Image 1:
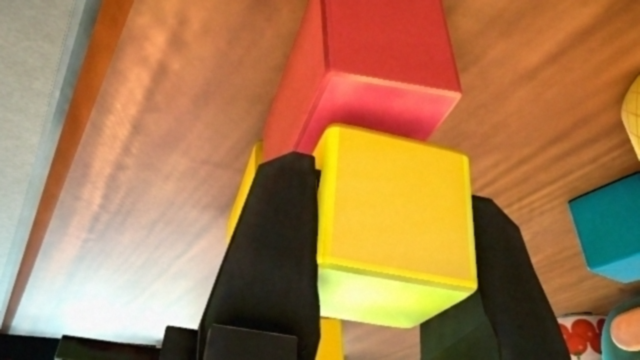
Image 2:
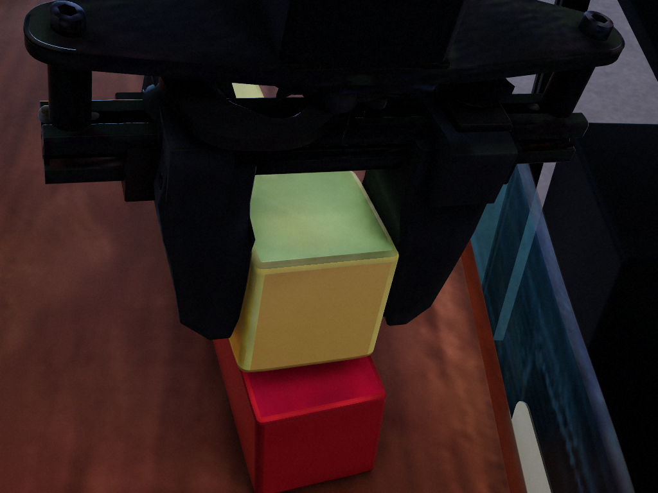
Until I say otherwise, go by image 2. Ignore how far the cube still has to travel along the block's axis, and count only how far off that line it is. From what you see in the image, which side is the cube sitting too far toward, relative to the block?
The right
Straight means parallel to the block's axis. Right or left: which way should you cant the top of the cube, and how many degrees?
Left, 5 degrees
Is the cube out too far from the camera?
No
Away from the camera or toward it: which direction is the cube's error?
Toward the camera.
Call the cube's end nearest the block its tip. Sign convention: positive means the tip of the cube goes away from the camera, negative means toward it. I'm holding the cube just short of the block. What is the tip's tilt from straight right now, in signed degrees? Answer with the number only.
-4
